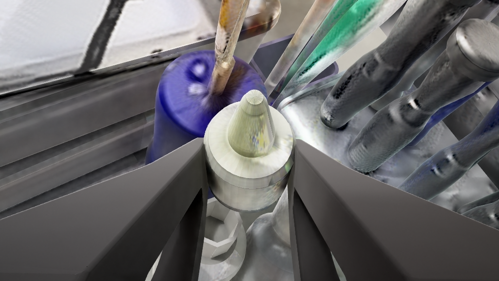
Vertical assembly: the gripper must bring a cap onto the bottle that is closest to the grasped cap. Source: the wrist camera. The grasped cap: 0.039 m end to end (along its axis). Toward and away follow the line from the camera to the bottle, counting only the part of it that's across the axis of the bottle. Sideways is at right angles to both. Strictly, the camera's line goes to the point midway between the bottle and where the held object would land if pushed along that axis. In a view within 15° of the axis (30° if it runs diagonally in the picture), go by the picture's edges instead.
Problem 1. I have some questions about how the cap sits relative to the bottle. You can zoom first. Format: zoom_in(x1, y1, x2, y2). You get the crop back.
zoom_in(150, 50, 370, 270)
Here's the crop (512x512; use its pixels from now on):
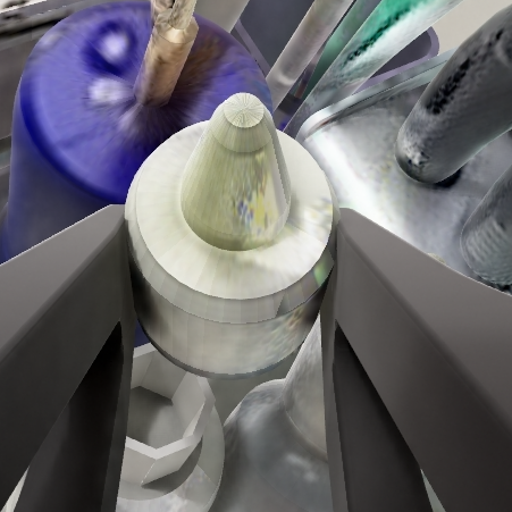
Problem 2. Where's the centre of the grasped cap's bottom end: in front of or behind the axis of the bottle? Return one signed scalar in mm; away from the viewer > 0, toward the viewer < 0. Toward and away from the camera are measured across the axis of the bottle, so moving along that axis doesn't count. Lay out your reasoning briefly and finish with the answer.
Lower end at (224, 290), bottle at (155, 398)
Gap along the axis ≈ 36.9 mm
Pushed straight on, it lands at (173, 384)
Its miss has a component of 20.7 px away from the viewer
Scale that way ≈ 6.35 px/mm
Offset = 20.7 / 6.35 = 3.3 mm
So: 3.3
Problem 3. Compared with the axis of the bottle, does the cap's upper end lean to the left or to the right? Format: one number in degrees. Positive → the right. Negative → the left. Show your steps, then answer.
Lower end at (224, 290)
30 mm back along its center line: (231, 160)
If it were straight, that would be at (293, 165)
The difference has a component of 56.3 px to the left
At about 10.76 px/mm, that's 56.3 / 10.76 = 5.2 mm
Its upper end leans asin(5.2 / 30) = 10° that way, so its lower end points to the right
So: -10
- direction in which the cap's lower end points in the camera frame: [-0.03, 0.47, 0.88]
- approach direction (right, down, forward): [-0.22, 0.46, 0.86]
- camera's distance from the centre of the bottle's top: 15.0 cm
